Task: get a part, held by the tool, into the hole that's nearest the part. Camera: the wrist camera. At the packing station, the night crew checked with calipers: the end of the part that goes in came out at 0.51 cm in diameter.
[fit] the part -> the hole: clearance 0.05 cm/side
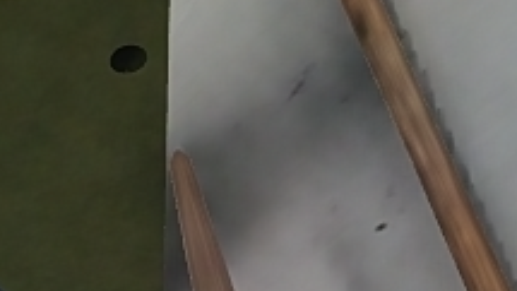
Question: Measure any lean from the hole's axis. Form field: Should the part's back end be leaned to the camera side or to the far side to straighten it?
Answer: The back end should be leaned 12° to the far side.

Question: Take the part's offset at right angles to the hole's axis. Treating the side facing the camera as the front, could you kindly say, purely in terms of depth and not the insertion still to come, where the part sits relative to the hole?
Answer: Behind it

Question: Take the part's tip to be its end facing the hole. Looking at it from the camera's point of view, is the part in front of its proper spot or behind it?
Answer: behind

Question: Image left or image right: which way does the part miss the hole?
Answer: Image right

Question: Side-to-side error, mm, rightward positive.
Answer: 4.0 mm

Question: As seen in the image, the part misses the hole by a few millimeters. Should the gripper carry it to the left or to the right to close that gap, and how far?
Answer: To the left, 4.0 mm
